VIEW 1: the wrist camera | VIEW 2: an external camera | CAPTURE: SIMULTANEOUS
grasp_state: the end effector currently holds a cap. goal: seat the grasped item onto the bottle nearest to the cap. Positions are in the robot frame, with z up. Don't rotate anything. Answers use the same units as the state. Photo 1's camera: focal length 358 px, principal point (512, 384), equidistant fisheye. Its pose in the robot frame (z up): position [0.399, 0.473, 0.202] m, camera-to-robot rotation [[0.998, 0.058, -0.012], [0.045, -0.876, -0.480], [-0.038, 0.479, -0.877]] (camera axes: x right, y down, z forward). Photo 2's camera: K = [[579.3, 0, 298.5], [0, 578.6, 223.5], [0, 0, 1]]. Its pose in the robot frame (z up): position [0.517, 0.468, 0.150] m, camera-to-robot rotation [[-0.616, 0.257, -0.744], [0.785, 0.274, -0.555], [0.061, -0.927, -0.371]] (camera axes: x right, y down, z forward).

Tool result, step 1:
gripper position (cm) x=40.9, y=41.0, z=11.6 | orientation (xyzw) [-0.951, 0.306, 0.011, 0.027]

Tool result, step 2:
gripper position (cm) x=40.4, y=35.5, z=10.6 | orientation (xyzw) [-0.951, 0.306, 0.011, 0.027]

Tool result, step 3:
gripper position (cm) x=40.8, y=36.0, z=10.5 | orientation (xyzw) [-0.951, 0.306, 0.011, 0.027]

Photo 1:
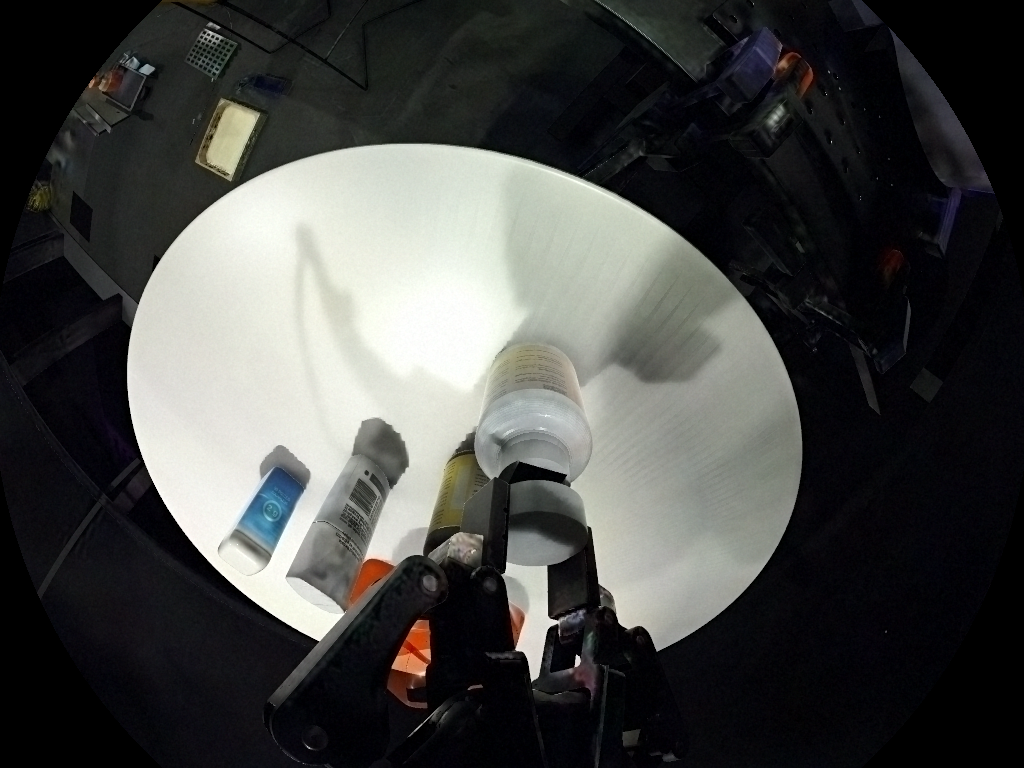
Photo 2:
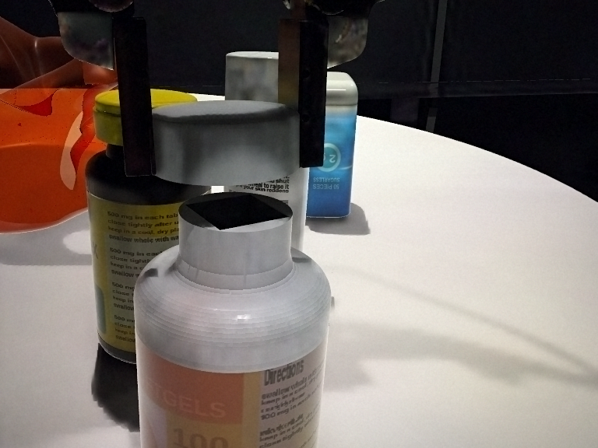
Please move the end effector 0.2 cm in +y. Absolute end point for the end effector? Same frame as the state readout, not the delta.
x=40.8, y=36.2, z=10.5
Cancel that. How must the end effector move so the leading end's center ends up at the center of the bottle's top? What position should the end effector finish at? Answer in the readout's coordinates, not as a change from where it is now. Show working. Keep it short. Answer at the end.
Now at x=40.8, y=36.0, z=10.5
Move by x=-0.1, y=0.3, z=-1.2
x: 40.8 - 0.1 = 40.7
y: 36.0 + 0.3 = 36.3
z: 10.5 - 1.2 = 9.3
Final answer: x=40.7, y=36.3, z=9.3
